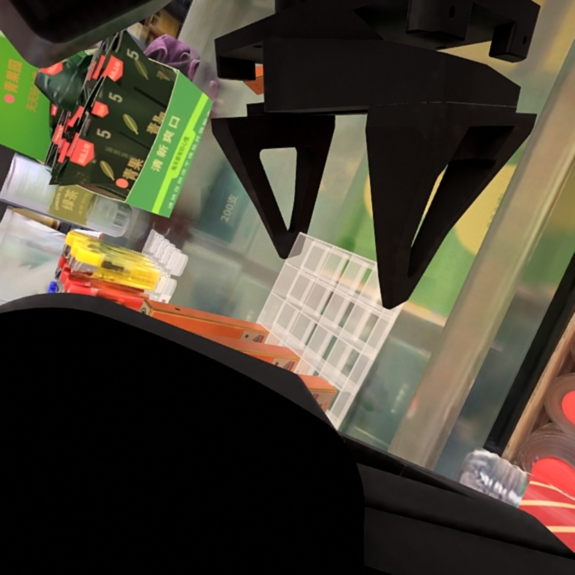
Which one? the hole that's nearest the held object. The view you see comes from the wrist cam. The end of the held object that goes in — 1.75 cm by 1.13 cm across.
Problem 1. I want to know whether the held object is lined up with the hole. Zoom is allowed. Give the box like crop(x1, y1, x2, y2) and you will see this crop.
crop(270, 360, 370, 460)
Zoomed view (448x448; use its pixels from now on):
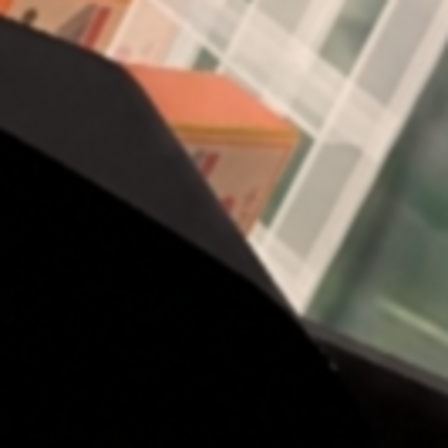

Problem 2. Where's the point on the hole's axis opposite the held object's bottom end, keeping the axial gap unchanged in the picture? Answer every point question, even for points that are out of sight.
(222, 179)

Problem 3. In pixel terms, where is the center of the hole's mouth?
(228, 178)

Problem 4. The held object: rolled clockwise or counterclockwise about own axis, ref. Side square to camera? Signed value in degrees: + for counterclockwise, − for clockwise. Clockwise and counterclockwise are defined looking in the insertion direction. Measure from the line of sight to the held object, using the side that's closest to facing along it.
-33.4

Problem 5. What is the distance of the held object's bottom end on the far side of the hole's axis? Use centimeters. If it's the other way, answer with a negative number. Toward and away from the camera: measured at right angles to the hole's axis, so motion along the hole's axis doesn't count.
0.0

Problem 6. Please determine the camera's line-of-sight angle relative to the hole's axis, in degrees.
36.0°

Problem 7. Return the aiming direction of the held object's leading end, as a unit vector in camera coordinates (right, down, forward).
[0.61, 0.27, 0.74]

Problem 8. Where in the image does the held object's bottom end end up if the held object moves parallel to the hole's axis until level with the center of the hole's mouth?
(230, 176)

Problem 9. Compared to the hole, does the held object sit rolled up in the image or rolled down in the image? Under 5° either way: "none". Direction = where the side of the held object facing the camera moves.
none

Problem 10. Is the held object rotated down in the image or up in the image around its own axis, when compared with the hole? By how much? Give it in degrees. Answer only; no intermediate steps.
up, 1.6°

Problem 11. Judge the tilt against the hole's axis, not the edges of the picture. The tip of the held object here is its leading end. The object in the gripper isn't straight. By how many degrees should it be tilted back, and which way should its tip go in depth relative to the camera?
4.1°, tip toward the camera

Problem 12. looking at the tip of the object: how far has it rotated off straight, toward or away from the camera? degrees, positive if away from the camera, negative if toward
+4.1°

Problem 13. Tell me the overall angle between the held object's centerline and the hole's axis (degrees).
4.1°
